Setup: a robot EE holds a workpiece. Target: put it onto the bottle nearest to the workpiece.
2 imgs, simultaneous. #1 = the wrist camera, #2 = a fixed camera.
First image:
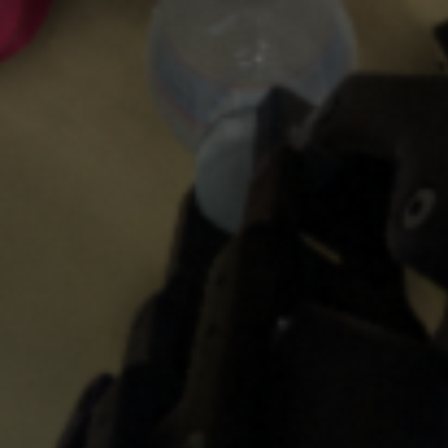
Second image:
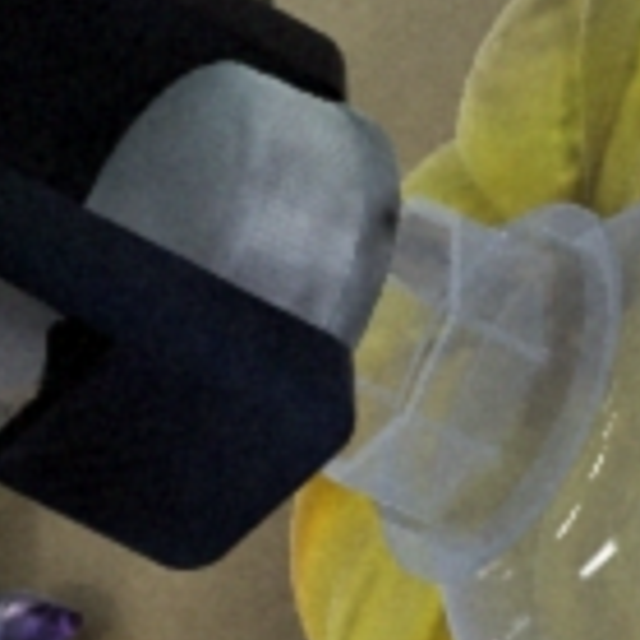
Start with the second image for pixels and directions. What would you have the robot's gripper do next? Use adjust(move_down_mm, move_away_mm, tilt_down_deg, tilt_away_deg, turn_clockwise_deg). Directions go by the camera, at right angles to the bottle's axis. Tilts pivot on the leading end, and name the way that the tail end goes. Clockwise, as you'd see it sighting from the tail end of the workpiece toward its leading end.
adjust(0.2, -0.7, 1, 2, 0)
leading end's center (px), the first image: (255, 161)
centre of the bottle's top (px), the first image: (255, 141)
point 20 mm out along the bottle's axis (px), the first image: (257, 187)
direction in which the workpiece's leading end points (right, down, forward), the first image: [0.00, -0.39, 0.92]
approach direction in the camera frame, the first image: [-0.02, -0.42, 0.91]
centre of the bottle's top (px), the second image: (376, 336)
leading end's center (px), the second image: (287, 292)
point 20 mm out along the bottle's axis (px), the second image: (155, 235)
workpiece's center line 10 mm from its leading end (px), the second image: (178, 240)
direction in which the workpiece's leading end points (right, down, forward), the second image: [0.82, 0.37, 0.44]
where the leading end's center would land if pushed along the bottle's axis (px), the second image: (374, 332)
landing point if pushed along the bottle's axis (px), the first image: (254, 144)
